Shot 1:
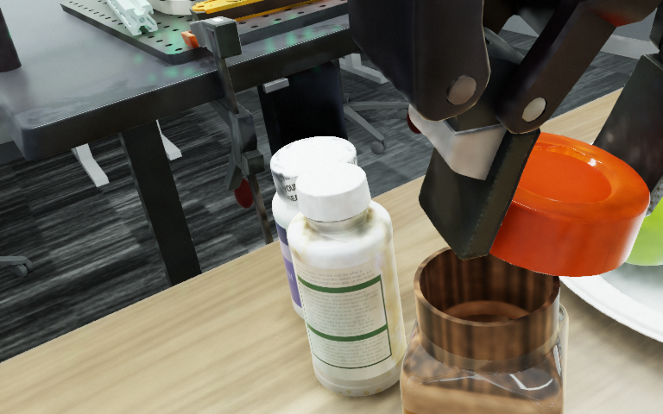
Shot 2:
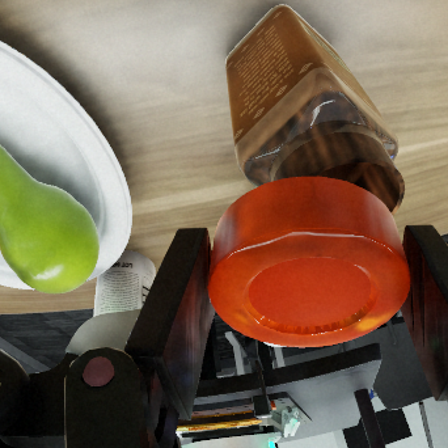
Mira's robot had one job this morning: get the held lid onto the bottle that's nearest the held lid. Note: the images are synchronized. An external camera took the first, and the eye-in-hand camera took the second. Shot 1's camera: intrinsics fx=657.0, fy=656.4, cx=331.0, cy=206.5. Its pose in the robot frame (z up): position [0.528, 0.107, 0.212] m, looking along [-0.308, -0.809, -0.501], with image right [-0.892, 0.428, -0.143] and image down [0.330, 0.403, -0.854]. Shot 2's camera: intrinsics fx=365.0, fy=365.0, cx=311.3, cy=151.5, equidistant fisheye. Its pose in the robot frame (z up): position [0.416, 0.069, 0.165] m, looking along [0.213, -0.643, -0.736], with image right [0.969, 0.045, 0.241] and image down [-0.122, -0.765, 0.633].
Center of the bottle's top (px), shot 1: (484, 279)
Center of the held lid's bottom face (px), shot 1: (539, 221)
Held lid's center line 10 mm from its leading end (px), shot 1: (549, 188)
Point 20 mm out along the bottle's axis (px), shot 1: (482, 215)
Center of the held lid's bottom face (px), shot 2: (307, 250)
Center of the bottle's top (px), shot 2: (344, 208)
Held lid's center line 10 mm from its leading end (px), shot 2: (309, 283)
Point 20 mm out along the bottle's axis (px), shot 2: (368, 267)
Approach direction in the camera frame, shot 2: [-0.24, -0.63, 0.74]
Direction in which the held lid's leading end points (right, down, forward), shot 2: [-0.06, -0.52, 0.85]
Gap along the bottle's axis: 14 mm
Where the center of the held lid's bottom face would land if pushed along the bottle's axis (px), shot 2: (294, 207)
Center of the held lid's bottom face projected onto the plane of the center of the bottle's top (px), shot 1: (538, 267)
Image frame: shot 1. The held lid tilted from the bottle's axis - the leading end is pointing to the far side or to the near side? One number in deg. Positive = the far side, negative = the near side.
0.3
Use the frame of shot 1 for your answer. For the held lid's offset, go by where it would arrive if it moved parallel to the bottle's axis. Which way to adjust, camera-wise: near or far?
Near.
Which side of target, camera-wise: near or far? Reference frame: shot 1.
Far.
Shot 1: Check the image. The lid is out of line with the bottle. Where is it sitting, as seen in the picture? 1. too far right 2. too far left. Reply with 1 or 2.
1
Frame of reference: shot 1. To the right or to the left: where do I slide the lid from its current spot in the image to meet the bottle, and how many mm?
To the left, 14 mm
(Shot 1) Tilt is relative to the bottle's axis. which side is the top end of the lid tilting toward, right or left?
right
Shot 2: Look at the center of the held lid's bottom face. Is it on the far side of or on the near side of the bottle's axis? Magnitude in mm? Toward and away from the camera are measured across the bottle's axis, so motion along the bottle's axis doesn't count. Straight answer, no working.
8 mm to the near side
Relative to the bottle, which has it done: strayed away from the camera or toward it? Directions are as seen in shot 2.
toward
